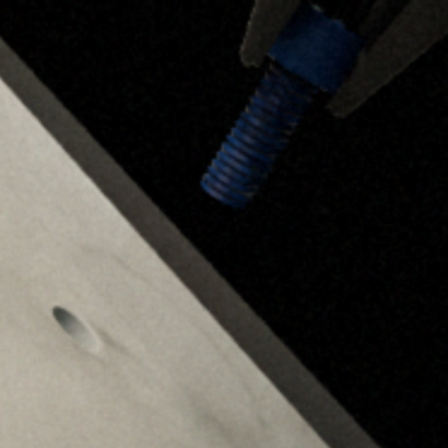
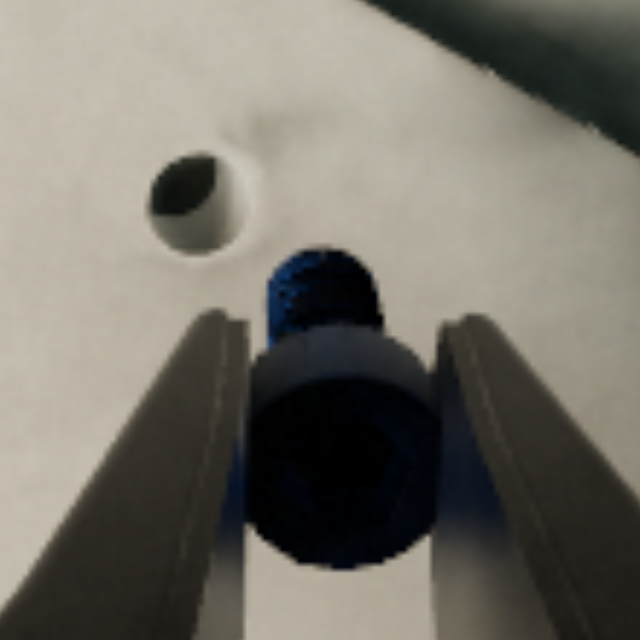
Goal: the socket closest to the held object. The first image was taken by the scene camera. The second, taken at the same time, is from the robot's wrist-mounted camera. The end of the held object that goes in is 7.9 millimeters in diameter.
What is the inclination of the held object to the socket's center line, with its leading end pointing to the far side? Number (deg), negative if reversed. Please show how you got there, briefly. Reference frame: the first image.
If it were straight, the held object would be seen about 83° from end-on
It's seen about 77° from end-on
Its back end leans 83 - 77 = 6° to the near side, so its leading end points to the far side
=> 6
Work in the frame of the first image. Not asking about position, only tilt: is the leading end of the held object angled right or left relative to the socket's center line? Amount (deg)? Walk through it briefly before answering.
Leading end at [223, 195]
20 mm back along its center line: [299, 70]
If it were straight, that would be at [323, 89]
The difference has a component of 29.8 px left
At about 7.29 px/mm, that's 29.8 / 7.29 = 4.1 mm
Its back end leans asin(4.1 / 20) = 12° that way, so its leading end points right
=> right, 12 degrees
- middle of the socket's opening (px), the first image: [75, 327]
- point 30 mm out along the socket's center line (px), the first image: [209, 184]
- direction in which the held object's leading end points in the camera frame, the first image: [-0.49, 0.76, 0.43]
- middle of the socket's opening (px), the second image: [200, 204]
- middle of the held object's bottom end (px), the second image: [320, 296]
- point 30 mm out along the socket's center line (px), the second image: [284, 303]
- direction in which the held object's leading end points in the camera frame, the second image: [-0.13, -0.19, 0.97]
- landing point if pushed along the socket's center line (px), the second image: [229, 199]
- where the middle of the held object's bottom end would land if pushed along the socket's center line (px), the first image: [88, 337]
